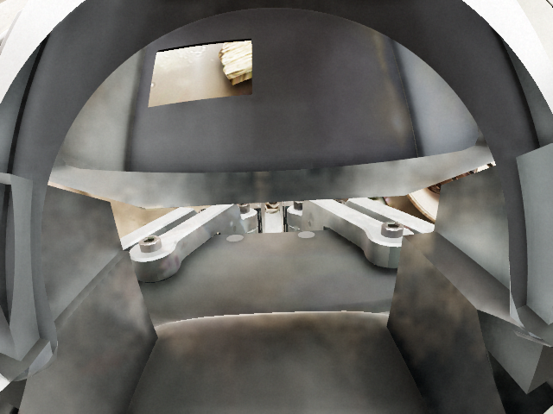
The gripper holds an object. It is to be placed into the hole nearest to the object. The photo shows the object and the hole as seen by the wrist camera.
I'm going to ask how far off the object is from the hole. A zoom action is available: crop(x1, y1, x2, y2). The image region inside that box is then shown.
crop(230, 150, 330, 250)
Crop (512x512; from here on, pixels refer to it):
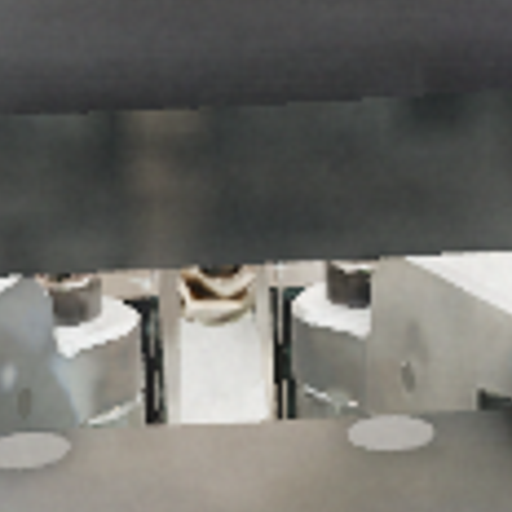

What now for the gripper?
Tilt the object's top 9.4° right and 13.3° up in the image, pivoting on its lower end. Shift the object 4.4 mm right and 1.6 mm down in the image. Then push it straight in.
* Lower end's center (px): (213, 268)
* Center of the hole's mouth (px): (208, 337)
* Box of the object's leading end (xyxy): [154, 210, 271, 327]
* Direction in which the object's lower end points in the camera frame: [-0.09, 0.13, 0.99]
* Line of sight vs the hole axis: 23.2°
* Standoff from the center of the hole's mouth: 20.6 mm
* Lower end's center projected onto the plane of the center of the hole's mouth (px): (177, 323)
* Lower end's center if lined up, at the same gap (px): (247, 284)
